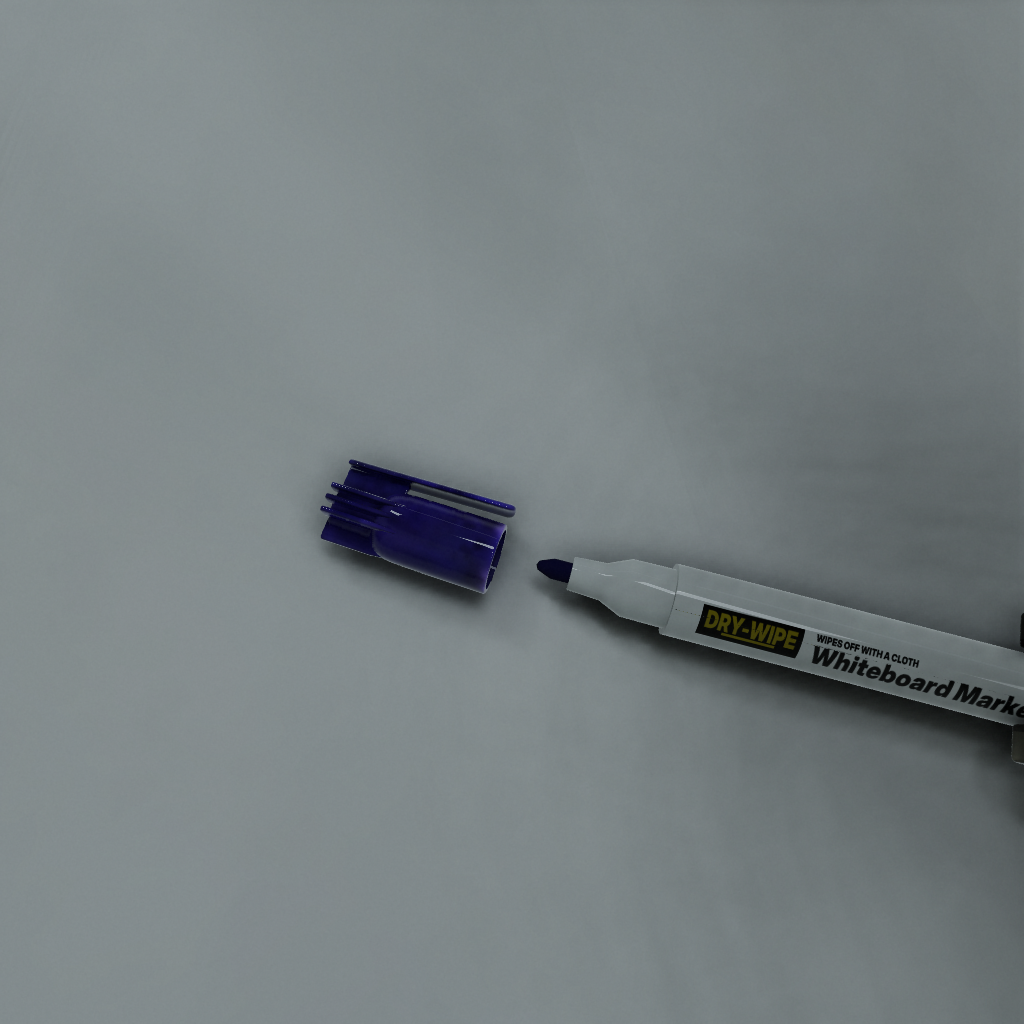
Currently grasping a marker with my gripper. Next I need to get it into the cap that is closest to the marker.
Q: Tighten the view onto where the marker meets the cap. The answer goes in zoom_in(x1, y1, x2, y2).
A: zoom_in(460, 450, 690, 680)
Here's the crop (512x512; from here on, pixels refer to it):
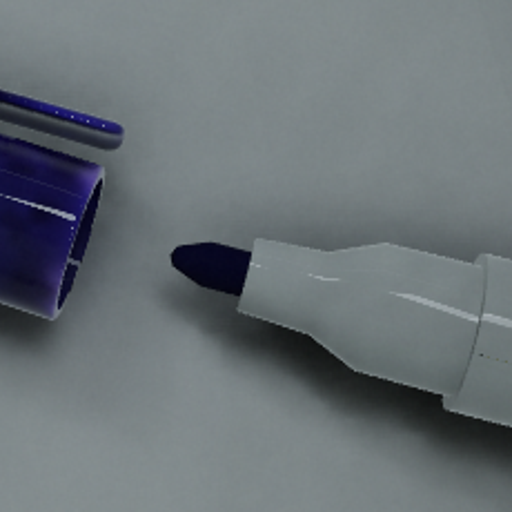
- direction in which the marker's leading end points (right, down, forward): [-0.97, -0.24, 0.09]
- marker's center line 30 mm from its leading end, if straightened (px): (475, 354)
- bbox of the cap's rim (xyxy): [56, 178, 101, 309]
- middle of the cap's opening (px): (79, 243)
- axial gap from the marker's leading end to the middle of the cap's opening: 0.0085 m
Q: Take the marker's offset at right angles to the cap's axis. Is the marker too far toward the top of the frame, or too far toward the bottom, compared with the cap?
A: Too far toward the top
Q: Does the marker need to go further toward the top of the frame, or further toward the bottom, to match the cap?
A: Further toward the bottom
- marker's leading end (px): (169, 254)
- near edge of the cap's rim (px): (72, 241)
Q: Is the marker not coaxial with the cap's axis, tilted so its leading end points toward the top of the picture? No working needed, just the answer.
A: no
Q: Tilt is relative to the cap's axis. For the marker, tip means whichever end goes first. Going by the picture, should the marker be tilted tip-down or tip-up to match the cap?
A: tip-up
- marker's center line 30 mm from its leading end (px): (480, 334)
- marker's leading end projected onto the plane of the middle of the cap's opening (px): (85, 226)
